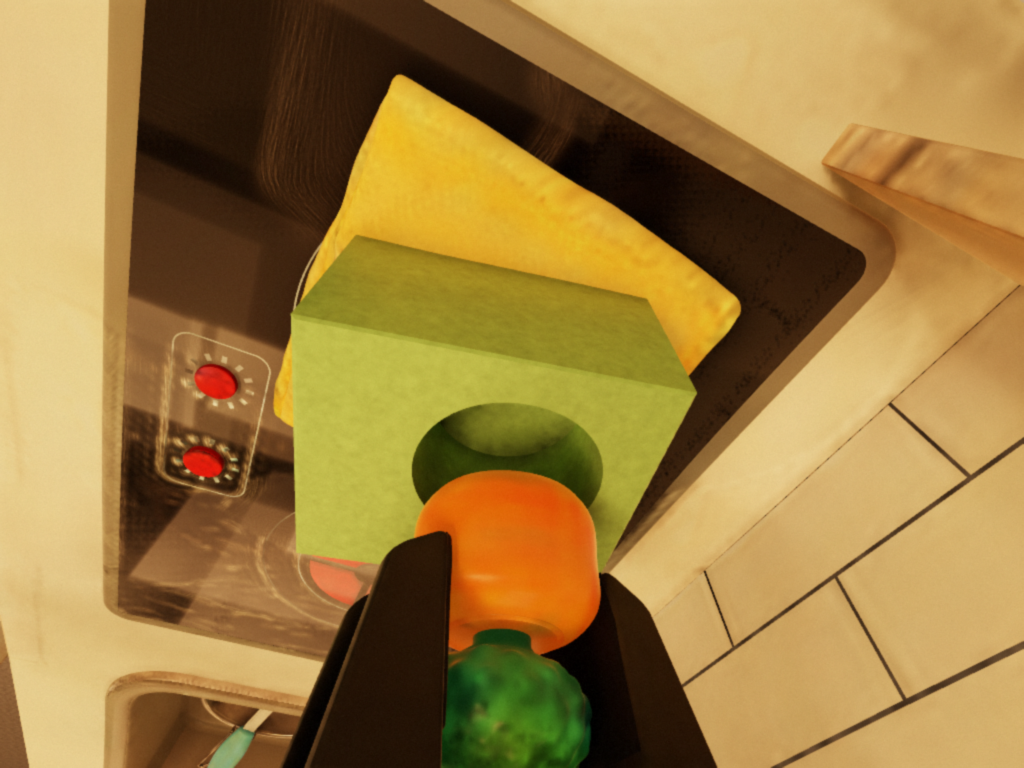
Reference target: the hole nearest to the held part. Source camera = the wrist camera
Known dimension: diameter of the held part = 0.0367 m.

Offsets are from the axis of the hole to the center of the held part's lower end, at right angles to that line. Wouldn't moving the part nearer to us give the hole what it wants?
Yes
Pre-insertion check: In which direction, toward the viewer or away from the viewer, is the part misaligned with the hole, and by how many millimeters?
Away from the viewer, 7 mm
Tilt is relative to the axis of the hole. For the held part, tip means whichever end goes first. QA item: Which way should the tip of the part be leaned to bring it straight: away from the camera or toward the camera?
The tip should be leaned 11° away from the camera.
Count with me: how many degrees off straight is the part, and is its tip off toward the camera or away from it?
11 degrees, toward the camera.
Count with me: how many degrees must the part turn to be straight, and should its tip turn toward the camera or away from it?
11 degrees, away from the camera.
